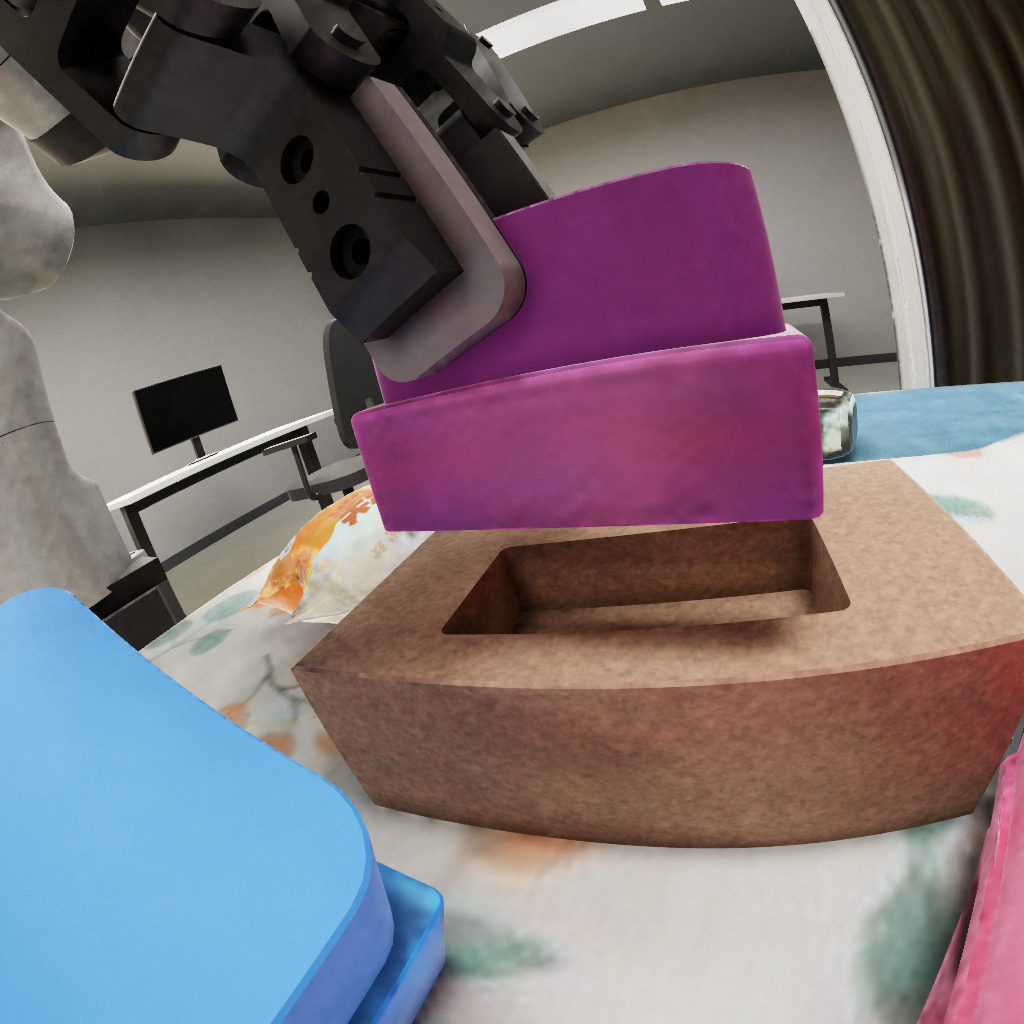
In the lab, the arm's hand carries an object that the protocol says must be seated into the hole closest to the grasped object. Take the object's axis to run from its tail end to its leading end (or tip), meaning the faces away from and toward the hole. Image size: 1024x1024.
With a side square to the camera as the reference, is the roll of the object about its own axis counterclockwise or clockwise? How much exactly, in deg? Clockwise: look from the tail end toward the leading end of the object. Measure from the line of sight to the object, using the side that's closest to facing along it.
clockwise, 22 degrees

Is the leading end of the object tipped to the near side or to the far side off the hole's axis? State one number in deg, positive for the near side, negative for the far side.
1

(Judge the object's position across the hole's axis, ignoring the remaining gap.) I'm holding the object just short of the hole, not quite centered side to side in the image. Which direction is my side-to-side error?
Leftward.

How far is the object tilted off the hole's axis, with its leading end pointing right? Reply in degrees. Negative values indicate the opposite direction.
-1

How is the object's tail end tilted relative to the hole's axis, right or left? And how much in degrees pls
right, 1 degree

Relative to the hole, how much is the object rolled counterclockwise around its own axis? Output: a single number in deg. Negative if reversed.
-8

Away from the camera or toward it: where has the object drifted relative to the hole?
Toward it
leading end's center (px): (600, 485)
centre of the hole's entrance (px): (642, 573)
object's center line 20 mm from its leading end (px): (573, 353)
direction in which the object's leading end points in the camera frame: [0.23, 0.92, 0.32]
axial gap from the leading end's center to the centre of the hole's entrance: 17.6 mm
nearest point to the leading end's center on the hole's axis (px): (624, 474)
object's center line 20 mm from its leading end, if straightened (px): (569, 354)
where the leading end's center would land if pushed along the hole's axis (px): (620, 585)
